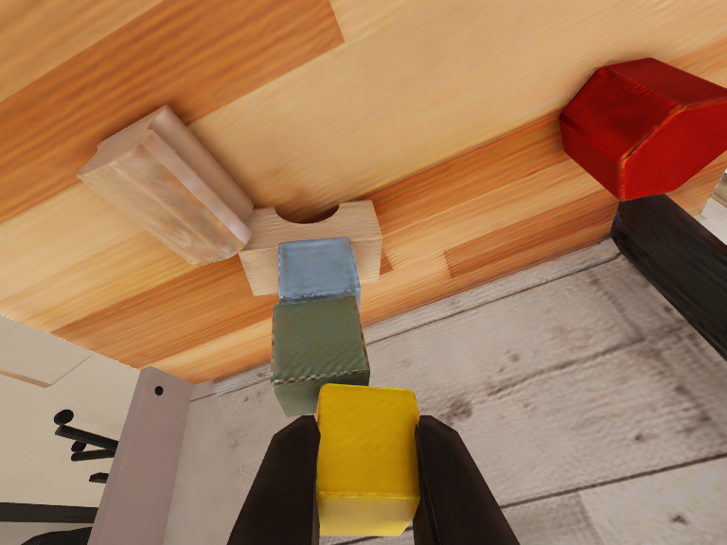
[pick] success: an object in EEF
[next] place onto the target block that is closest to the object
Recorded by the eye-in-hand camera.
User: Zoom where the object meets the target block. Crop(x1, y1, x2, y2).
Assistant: crop(210, 245, 510, 545)
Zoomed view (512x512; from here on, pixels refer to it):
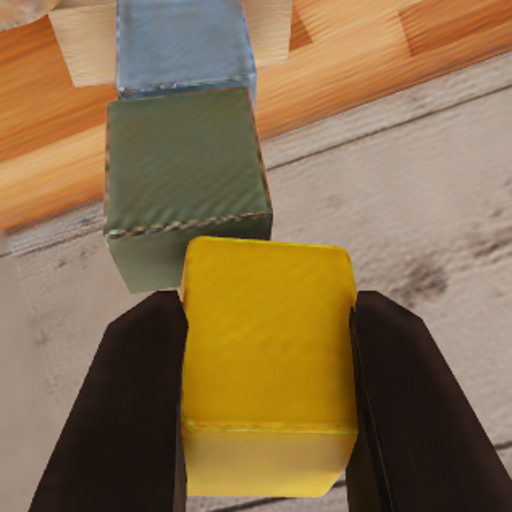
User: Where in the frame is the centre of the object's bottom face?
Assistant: [256, 282]
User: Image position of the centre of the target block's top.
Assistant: [194, 258]
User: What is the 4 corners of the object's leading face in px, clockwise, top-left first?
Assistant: [189, 232], [348, 243], [311, 324], [175, 317]
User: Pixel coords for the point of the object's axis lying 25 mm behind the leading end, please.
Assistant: [261, 435]
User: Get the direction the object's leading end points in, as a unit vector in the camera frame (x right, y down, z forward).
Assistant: [-0.04, -0.61, 0.79]
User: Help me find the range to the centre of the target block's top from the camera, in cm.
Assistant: 11.6 cm
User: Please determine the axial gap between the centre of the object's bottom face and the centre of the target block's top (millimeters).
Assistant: 6 mm
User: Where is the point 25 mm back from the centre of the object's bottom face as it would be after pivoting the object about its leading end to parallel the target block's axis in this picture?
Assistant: [280, 440]
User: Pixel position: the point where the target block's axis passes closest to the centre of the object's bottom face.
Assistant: [197, 289]
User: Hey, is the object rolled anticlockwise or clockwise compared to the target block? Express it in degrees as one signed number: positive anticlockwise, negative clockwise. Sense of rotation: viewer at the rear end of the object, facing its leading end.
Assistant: -10
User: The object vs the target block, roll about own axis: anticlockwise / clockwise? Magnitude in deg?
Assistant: Clockwise, 10°
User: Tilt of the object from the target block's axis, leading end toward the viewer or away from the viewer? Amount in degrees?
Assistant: Away, 11°
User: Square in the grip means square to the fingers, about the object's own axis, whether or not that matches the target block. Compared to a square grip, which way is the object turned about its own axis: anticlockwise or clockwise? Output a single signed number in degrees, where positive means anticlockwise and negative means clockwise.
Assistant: -8
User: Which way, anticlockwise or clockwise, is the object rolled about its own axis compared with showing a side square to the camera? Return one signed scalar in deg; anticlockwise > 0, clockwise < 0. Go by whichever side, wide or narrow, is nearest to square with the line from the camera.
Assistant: -11
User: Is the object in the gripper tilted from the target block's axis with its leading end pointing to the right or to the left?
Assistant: Right
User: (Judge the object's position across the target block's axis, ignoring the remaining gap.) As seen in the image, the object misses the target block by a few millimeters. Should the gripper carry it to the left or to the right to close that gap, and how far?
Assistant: To the left, 11 mm
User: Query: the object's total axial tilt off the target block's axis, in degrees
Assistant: 13°
